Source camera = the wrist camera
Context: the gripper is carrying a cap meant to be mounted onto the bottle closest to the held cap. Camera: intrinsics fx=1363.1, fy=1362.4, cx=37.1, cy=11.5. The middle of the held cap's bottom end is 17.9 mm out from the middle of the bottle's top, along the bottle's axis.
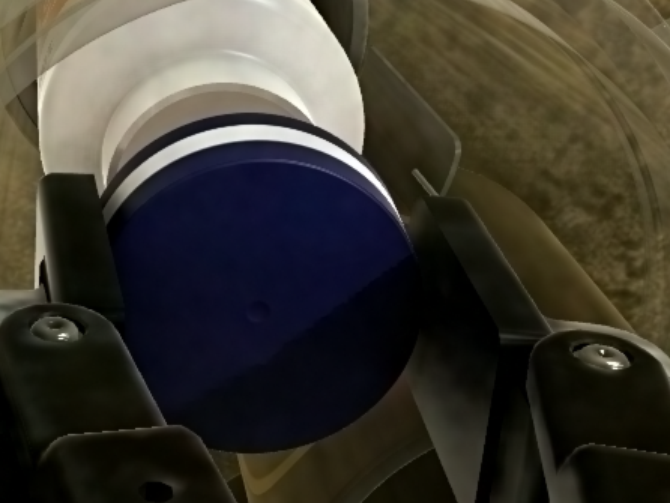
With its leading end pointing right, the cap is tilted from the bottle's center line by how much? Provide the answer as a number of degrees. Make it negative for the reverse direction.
1
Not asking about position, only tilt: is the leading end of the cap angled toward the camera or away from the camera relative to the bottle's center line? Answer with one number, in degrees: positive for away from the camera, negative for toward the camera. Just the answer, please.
0
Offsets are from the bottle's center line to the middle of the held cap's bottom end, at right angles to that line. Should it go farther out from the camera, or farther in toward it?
Farther in toward the camera, 2 mm.
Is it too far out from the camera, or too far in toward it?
Too far out from the camera, 2 mm.
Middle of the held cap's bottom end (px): x=241, y=259
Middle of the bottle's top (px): x=219, y=190
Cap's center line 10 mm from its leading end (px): x=253, y=298
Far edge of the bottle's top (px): x=251, y=288
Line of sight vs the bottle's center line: 25°
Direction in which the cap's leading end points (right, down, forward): [0.00, -0.29, 0.96]
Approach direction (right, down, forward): [-0.01, -0.28, 0.96]
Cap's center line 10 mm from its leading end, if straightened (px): x=254, y=297
